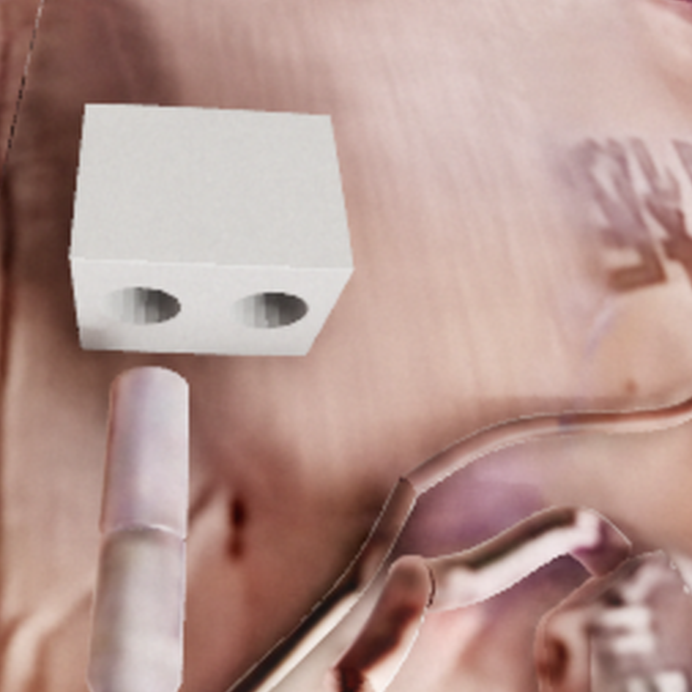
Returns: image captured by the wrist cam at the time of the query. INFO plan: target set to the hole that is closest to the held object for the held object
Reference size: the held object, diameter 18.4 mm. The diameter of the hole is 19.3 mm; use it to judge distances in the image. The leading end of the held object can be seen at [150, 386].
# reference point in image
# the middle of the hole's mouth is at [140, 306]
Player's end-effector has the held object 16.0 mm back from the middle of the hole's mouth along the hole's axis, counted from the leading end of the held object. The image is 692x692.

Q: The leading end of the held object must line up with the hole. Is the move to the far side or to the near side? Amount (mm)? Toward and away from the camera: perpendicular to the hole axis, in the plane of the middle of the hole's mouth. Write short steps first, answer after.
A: Leading end at [150, 386], hole at [140, 306]
Gap along the axis ≈ 16.0 mm
Pushed straight in, it lands at [152, 325]
Its miss has a component of 18.4 px to the far side
Scale that way ≈ 1.82 px/mm
Offset = 18.4 / 1.82 = 10.1 mm
=> Near side, 10.1 mm

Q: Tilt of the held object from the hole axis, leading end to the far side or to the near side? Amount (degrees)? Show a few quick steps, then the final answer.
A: If it were straight, the held object would be seen about 69° from end-on
It's seen about 58° from end-on
Its tail end leans 69 - 58 = 11° to the near side, so its leading end points to the far side
=> Far side, 11 degrees

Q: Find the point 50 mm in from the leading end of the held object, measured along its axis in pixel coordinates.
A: [138, 590]

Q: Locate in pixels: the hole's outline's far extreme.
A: [139, 324]

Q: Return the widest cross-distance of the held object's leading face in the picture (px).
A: 78 px

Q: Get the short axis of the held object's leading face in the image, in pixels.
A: 40 px

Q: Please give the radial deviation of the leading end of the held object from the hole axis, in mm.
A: 10.6 mm
